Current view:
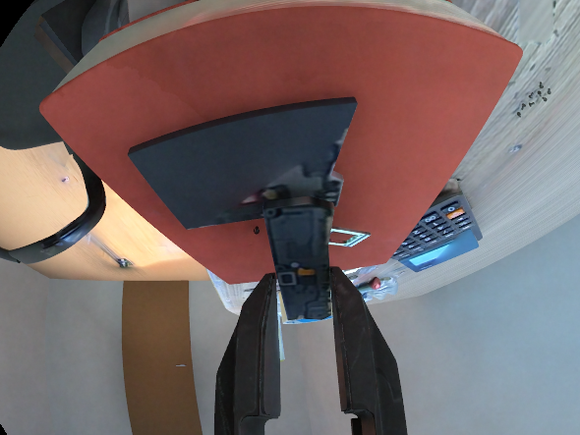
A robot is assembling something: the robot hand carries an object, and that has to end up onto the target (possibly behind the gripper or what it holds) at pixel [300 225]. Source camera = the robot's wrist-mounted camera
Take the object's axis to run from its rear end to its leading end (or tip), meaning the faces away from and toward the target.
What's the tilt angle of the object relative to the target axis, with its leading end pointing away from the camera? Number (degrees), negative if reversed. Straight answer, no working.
24

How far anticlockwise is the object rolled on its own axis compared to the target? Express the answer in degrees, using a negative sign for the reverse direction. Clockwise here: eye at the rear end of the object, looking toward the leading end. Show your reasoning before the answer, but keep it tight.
Across its leading end, its midline runs from (277,272) to (332,269)
Matched to the target, that would run from (277,272) to (332,268)
So it's rolled about 1° clockwise
So: -1
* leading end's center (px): (304,270)
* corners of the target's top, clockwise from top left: (34,108), (530,46), (386,263), (228,285)
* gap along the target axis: 19.3 mm
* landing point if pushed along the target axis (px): (298,226)
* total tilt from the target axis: 25°
